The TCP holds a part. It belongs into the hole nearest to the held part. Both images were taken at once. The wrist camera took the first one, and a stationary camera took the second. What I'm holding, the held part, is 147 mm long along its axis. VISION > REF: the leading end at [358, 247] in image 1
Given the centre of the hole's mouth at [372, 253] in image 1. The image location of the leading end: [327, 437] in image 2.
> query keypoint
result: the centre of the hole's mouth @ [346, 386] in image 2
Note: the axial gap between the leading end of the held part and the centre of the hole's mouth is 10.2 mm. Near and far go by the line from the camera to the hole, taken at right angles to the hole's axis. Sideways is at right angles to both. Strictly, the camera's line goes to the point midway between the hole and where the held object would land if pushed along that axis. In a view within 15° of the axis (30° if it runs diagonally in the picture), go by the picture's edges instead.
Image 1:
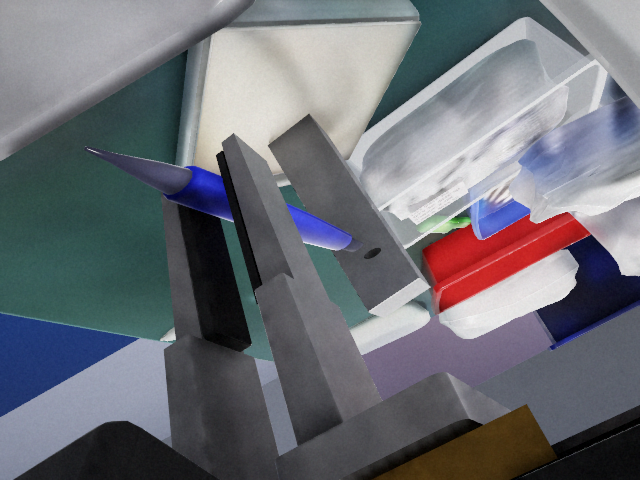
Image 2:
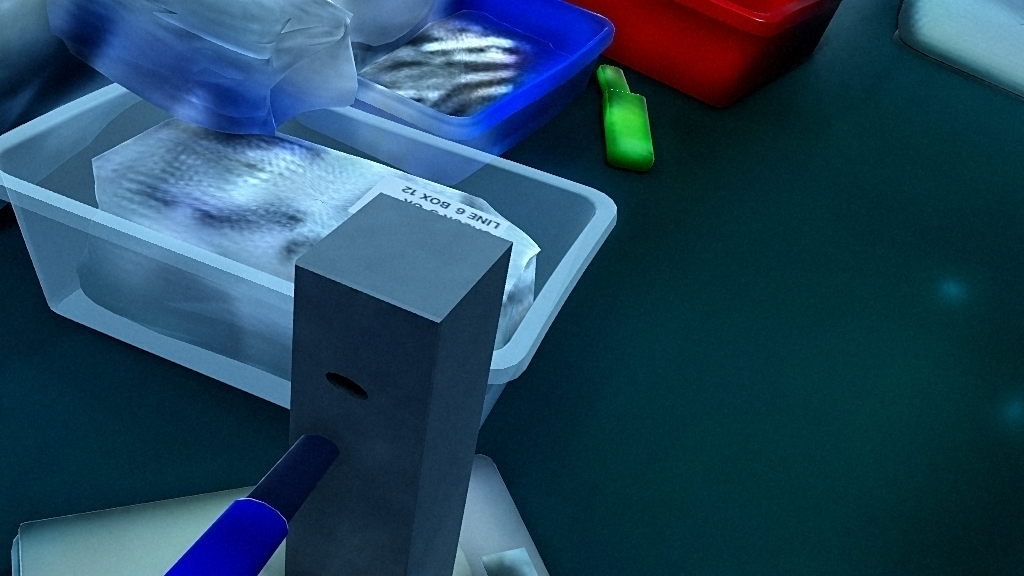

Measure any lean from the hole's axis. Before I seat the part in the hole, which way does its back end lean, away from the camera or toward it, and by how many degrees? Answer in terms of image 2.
Toward the camera, by 4.9 degrees.
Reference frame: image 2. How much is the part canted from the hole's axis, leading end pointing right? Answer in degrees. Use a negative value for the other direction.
-2.1
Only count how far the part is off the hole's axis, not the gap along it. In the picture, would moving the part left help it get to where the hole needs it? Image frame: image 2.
Yes
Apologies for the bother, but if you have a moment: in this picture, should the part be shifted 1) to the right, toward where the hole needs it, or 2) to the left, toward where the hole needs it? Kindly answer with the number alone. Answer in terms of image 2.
2
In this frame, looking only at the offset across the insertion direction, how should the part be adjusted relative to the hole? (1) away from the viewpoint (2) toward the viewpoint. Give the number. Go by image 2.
2
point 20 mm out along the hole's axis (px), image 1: [359, 244]
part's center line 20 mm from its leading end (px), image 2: [262, 514]
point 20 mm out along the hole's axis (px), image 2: [279, 456]
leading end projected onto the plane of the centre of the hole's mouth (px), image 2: [359, 402]
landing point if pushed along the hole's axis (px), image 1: [364, 252]
